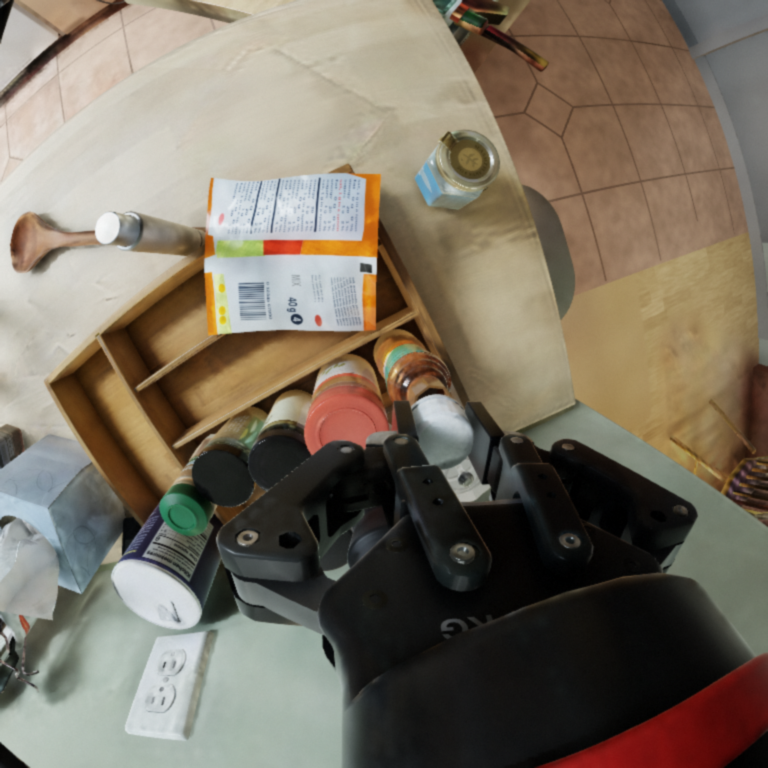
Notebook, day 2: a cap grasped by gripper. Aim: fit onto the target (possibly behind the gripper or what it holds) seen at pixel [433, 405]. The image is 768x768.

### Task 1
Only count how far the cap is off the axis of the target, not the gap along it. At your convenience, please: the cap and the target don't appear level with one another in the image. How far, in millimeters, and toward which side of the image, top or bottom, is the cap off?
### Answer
Toward the top, 3.3 mm
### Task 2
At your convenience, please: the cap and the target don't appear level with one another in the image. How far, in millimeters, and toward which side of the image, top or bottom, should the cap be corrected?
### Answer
Toward the bottom, 3.3 mm
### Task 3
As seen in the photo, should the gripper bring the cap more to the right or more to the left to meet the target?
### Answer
It should bring it more to the right.
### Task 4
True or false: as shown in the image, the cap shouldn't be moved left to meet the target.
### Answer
True
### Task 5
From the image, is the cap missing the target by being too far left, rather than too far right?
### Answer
Yes
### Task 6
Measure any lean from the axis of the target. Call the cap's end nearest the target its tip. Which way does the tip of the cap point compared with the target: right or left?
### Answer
Right
